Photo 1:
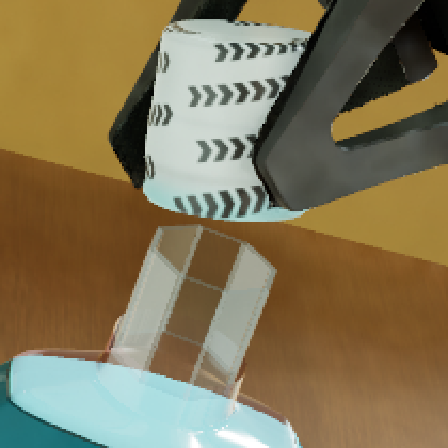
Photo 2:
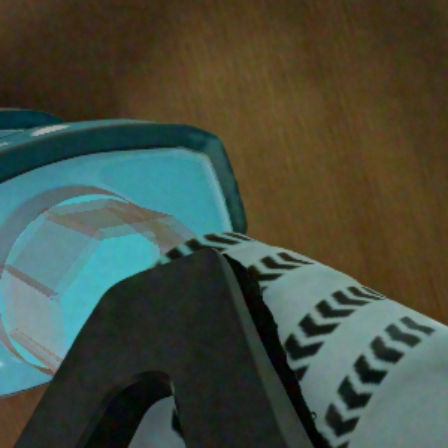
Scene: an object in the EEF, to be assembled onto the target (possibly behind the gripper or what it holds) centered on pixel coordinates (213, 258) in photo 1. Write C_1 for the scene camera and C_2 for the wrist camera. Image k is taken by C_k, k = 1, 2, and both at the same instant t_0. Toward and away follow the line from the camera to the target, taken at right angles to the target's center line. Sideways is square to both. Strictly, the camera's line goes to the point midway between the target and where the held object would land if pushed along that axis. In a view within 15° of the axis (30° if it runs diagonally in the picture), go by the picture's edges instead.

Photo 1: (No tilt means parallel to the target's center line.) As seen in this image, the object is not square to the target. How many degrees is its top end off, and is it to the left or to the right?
14 degrees, to the left
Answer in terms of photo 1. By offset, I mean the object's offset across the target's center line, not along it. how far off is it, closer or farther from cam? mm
farther, 3.5 mm
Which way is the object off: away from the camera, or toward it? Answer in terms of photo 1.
away
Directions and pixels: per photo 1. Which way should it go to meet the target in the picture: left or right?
Right
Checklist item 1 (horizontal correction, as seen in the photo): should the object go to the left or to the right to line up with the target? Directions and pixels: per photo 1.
Right
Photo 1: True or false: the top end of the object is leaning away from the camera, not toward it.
True
